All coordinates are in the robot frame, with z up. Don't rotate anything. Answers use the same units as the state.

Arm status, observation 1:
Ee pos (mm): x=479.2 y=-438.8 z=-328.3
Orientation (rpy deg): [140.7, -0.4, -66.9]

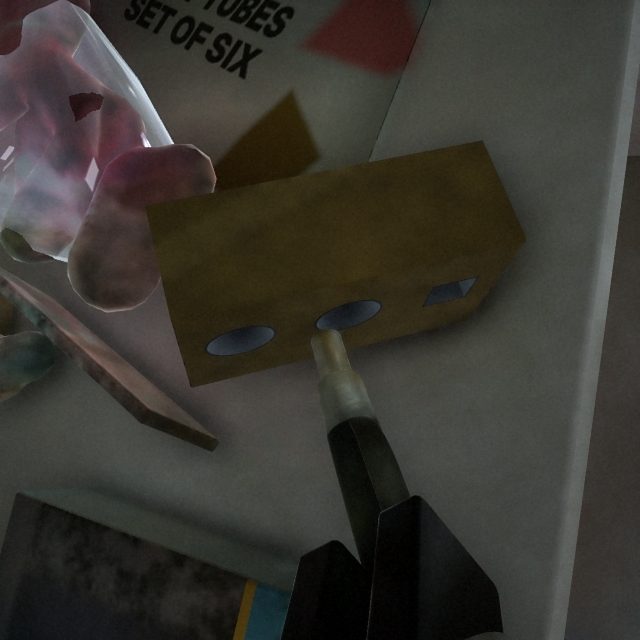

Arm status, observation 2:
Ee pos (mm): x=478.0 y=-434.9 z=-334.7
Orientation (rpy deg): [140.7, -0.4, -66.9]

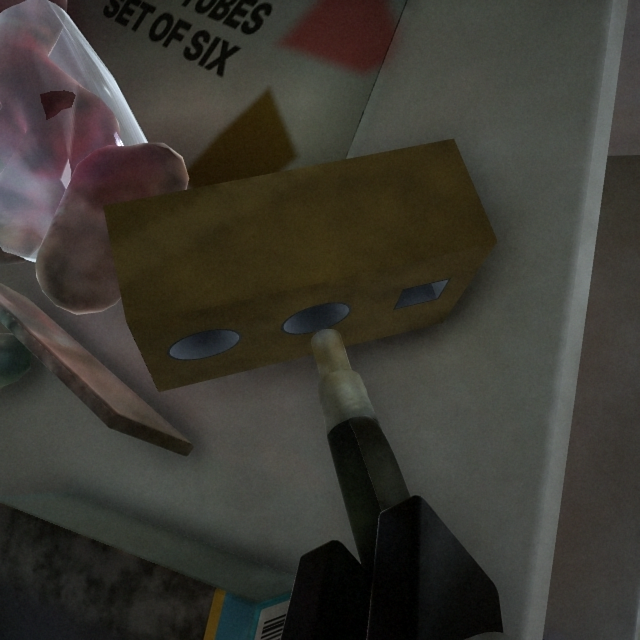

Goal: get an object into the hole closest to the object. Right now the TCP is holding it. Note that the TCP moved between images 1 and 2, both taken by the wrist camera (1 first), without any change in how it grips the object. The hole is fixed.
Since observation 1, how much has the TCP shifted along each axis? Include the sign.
x=-1.2 y=3.9 z=-6.4
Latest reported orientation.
[140.7, -0.4, -66.9]
